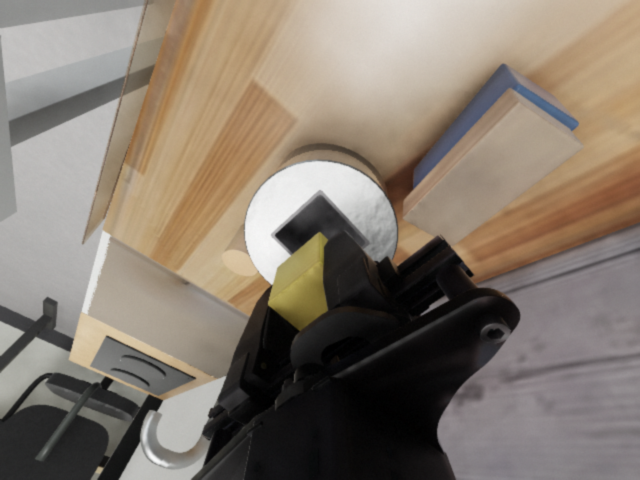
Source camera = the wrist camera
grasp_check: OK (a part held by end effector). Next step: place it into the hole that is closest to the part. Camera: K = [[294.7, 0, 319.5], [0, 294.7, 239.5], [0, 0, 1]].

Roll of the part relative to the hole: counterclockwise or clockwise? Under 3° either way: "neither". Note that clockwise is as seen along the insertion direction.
neither

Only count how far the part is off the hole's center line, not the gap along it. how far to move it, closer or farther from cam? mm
closer, 12.8 mm

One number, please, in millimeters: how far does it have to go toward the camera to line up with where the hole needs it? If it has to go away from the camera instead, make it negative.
+12.8 mm

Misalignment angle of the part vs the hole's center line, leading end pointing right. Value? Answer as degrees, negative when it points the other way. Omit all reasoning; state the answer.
-3

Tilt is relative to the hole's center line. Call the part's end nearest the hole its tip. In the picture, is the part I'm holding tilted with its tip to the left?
Yes
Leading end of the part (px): [319, 269]
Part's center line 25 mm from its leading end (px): [319, 302]
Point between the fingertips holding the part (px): [316, 278]
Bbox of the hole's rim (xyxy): [273, 193, 366, 279]
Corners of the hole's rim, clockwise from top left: [273, 235], [320, 193], [366, 242], [319, 279]
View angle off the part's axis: 30°
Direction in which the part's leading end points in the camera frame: [0.00, -0.41, 0.91]
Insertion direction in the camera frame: [0.06, -0.39, 0.92]
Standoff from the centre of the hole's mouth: 6.7 mm
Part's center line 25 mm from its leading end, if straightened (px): [315, 300]
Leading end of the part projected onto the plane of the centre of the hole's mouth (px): [320, 263]
